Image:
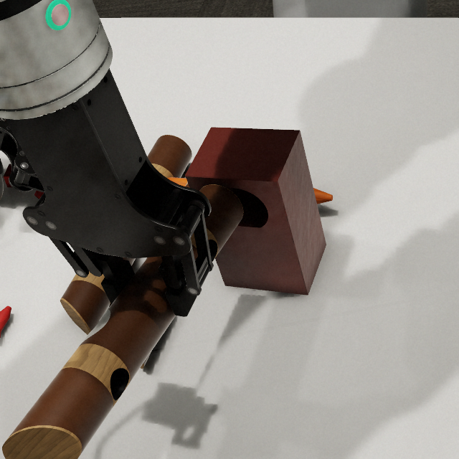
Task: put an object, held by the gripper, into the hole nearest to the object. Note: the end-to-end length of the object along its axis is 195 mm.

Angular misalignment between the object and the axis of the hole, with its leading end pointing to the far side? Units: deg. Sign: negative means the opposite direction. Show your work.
Leading end at (220, 205)
50 mm back along its center line: (182, 258)
If it were straight, that would be at (189, 268)
The difference has a component of 5.5 px to the near side
At about 1.05 px/mm, that's 5.5 / 1.05 = 5.2 mm
Its tail end leans asin(5.2 / 50) = 6° that way, so its leading end points to the far side
=> 6
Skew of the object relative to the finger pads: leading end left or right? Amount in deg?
0 degrees
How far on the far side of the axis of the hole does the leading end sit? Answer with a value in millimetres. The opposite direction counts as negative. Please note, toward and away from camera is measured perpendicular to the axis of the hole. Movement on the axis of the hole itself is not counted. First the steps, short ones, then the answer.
Leading end at (220, 205), hole at (240, 209)
Gap along the axis ≈ 4.9 mm
Pushed straight in, it lands at (222, 200)
Its miss has a component of 0.7 px to the near side
Scale that way ≈ 1.09 px/mm
Offset = 0.7 / 1.09 = 0.6 mm
=> -0.6
